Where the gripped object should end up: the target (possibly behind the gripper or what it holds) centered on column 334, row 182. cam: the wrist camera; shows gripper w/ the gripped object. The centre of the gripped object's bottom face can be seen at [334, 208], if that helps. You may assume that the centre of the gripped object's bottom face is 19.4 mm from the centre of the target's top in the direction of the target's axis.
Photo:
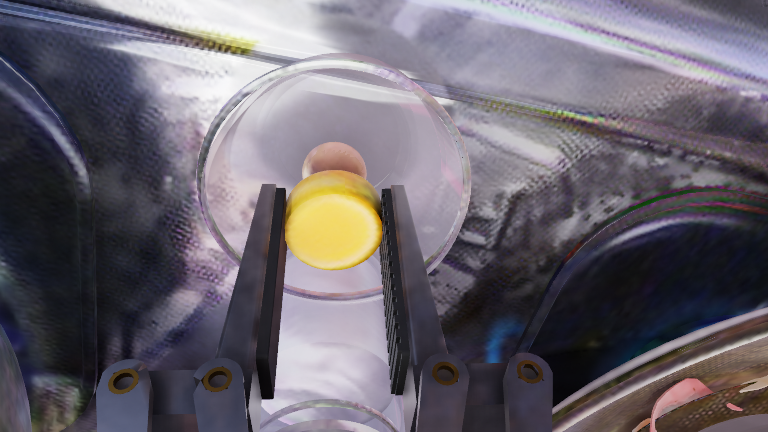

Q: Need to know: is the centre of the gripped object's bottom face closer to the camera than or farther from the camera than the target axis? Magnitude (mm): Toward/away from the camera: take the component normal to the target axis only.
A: 0 mm
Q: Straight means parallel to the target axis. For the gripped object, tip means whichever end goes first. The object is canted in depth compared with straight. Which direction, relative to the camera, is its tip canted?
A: Toward the camera
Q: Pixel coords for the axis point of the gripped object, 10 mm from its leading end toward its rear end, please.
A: [333, 226]
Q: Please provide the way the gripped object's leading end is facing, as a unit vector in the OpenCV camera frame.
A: [-0.06, -0.58, 0.81]
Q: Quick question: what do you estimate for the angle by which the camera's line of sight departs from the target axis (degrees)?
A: 28°
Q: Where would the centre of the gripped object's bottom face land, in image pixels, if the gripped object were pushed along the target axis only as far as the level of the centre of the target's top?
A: [334, 181]
